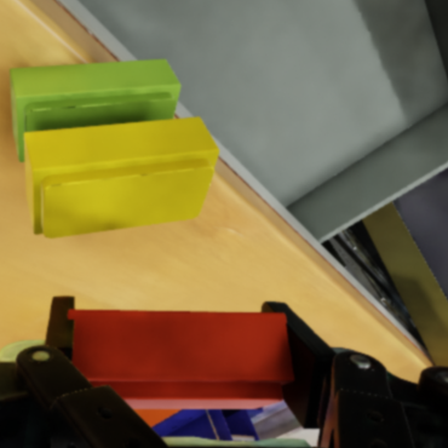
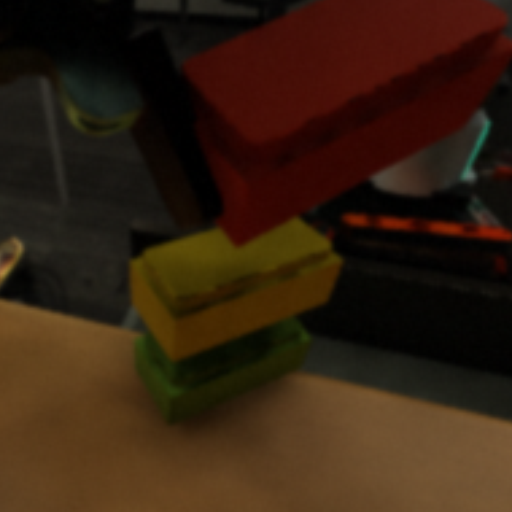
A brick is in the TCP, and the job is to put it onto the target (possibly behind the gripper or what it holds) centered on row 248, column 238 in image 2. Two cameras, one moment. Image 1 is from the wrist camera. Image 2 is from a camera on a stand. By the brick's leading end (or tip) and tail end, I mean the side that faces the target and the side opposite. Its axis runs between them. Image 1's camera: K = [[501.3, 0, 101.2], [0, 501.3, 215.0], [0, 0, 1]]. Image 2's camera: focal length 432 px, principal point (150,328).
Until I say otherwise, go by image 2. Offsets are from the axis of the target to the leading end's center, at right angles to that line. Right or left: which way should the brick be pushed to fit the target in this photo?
It should be pushed to the left.
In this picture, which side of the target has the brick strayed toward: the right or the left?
It has strayed toward the right.
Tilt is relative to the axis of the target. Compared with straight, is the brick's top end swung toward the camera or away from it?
The top end is swung toward the camera.
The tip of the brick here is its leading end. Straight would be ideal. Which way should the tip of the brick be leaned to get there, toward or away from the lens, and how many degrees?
Toward the lens, 19.4°
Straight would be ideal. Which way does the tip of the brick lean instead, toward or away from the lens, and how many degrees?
Away from the lens, 19.4°
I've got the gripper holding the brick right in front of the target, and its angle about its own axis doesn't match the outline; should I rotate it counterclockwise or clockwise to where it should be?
Rotate it 2.5° clockwise.
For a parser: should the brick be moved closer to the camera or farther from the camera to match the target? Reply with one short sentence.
It should be moved farther from the camera.
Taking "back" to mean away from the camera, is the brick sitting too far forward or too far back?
too far forward
